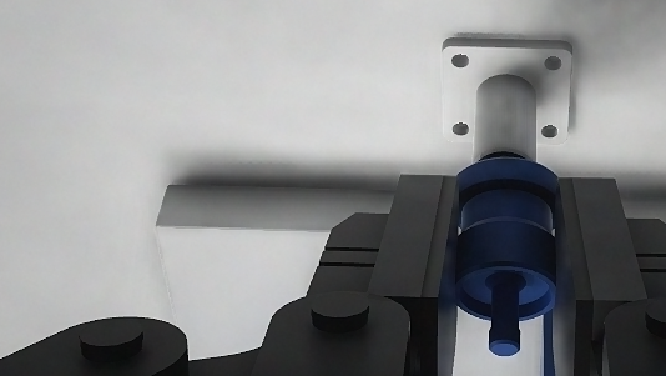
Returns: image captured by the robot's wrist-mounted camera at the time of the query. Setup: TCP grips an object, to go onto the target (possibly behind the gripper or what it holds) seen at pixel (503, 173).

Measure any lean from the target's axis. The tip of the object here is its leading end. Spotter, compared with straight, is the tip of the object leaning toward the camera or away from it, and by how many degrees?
Toward the camera, 9°
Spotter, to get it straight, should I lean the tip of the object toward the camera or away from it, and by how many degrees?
Away from the camera, 9°
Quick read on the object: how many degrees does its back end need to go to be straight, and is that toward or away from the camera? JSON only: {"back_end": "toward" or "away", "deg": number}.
{"back_end": "toward", "deg": 9}
